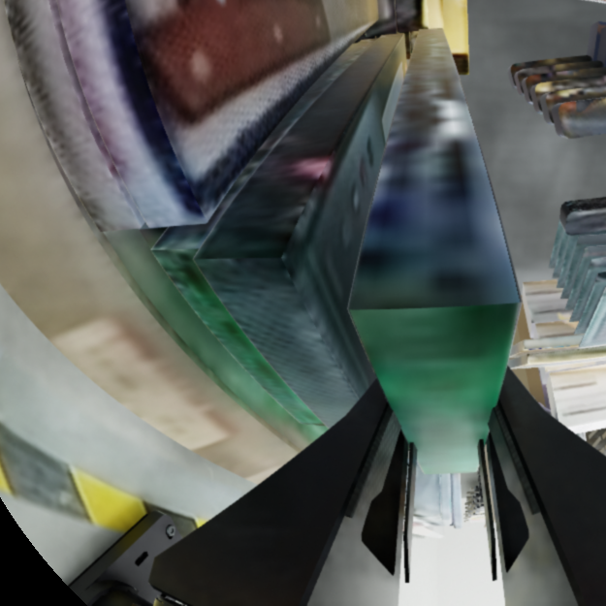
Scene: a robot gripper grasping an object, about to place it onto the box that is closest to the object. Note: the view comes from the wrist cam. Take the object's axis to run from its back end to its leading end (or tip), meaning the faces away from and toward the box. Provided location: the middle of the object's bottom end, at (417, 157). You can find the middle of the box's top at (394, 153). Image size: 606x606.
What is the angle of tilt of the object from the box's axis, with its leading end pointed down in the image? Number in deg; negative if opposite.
1
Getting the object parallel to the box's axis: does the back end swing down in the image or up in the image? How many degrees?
1° down
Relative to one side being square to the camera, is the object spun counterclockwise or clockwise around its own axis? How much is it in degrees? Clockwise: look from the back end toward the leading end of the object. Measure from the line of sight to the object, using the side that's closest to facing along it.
26° counterclockwise
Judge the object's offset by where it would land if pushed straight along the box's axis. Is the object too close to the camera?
Yes.
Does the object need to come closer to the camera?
No.
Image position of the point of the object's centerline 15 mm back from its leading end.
(444, 156)
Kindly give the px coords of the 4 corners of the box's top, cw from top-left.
(404, 31), (412, 138), (386, 451), (284, 254)
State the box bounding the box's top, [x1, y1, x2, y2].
[284, 31, 412, 451]
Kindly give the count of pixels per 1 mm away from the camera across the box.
0.2
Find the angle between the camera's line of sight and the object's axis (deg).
86
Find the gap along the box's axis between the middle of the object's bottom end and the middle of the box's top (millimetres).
14.6
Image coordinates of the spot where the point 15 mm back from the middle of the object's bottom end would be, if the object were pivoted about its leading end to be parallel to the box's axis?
(444, 156)
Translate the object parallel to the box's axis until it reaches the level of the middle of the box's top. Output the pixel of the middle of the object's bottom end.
(391, 158)
